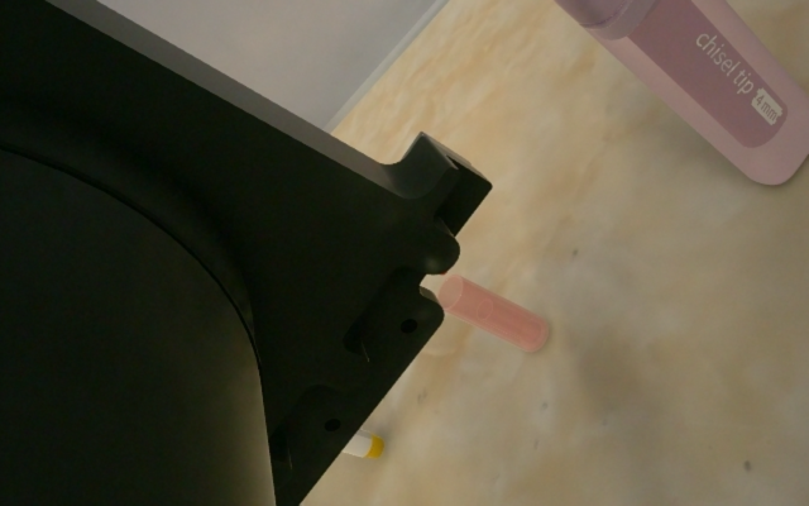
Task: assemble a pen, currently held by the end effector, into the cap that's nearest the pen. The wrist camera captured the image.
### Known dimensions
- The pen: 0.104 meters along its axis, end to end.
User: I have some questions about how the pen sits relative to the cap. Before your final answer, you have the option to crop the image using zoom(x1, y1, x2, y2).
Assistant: zoom(390, 210, 520, 340)
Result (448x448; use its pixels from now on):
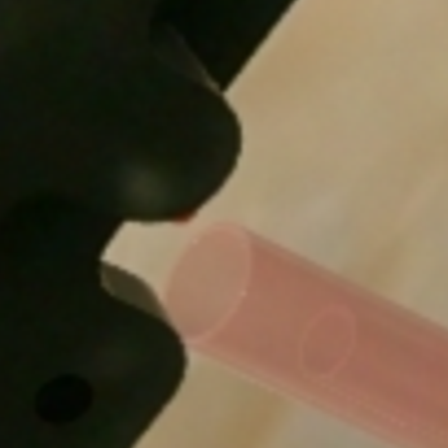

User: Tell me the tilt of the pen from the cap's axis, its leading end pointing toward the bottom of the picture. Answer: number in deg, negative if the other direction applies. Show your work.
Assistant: Leading end at (194, 215)
10 mm back along its center line: (112, 174)
If it were straight, that would be at (112, 173)
The difference has a component of 0.3 px toward the bottom of the picture
At about 11.04 px/mm, that's 0.3 / 11.04 = 0.0 mm
Its tail end leans asin(0.0 / 10) = 0° that way
Answer: 0

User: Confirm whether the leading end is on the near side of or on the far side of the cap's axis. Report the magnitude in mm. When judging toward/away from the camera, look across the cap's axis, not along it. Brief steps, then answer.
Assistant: Leading end at (194, 215), cap at (205, 282)
Gap along the axis ≈ 3.4 mm
Pushed straight in, it lands at (221, 229)
Its miss has a component of 8.8 px to the far side
Scale that way ≈ 6.16 px/mm
Offset = 8.8 / 6.16 = 1.4 mm
Answer: Far side, 1.4 mm

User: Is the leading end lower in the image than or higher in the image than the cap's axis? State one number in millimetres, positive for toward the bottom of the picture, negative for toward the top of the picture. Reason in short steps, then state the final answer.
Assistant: Leading end at (194, 215), cap at (205, 282)
Gap along the axis ≈ 3.4 mm
Pushed straight in, it lands at (221, 229)
Its miss has a component of 54.9 px toward the top of the picture
Scale that way ≈ 10.71 px/mm
Offset = 54.9 / 10.71 = 5.1 mm
Answer: -5.1
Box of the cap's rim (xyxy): [166, 228, 245, 336]
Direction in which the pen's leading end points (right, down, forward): [0.78, 0.39, 0.49]
